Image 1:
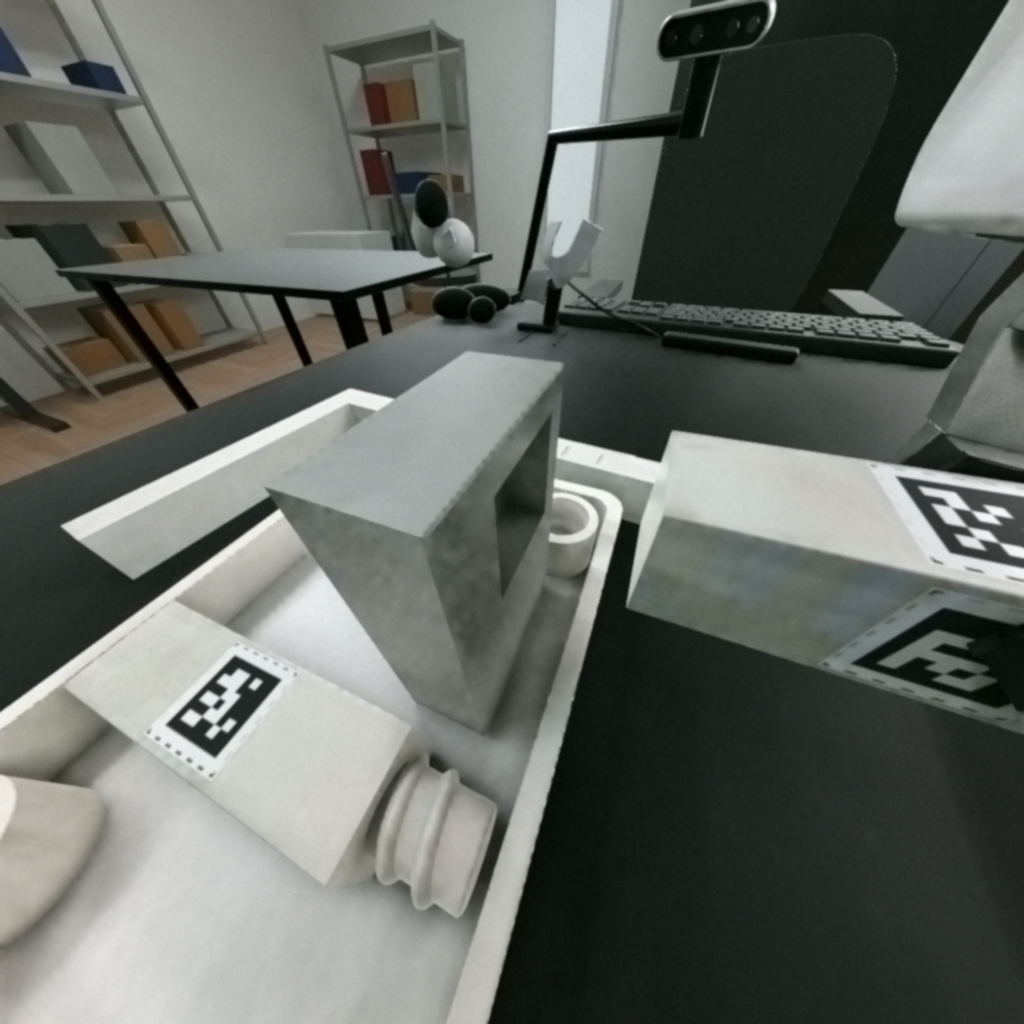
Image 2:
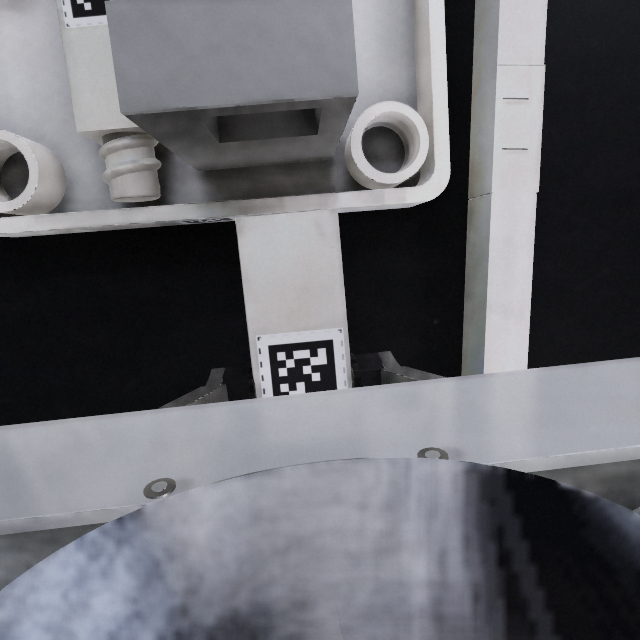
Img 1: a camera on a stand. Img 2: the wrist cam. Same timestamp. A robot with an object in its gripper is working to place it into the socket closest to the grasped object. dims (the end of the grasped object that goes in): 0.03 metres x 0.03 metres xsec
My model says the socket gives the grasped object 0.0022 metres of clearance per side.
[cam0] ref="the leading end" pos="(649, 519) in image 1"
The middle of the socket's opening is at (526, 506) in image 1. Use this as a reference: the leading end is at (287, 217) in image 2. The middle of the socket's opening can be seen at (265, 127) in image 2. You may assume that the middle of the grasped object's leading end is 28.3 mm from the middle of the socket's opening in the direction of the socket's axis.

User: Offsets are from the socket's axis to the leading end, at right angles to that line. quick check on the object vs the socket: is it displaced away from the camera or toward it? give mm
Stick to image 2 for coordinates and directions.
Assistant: toward the camera, 1.9 mm

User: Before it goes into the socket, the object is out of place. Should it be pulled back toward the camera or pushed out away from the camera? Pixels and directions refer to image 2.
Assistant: Pushed out

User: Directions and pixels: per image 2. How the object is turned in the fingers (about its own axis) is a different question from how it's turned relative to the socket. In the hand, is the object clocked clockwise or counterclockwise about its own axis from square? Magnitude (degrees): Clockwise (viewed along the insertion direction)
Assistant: Counterclockwise, 1.2°

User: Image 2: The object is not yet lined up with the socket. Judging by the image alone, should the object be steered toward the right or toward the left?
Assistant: Toward the left

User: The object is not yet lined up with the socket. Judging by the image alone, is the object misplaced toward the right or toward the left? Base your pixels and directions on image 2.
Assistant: Toward the right
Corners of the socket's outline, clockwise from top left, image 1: (551, 412), (544, 512), (501, 600), (494, 496)
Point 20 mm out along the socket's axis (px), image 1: (607, 527)
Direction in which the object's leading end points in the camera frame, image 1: [-0.92, -0.24, 0.30]
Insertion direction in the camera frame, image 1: [-0.92, -0.25, 0.29]
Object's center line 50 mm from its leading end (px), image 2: (302, 369)
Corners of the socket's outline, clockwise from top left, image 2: (200, 117), (322, 107), (317, 134), (219, 143)
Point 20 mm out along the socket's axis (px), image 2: (271, 192)
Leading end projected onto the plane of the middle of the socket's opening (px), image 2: (278, 124)
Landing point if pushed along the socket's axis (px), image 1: (532, 490)
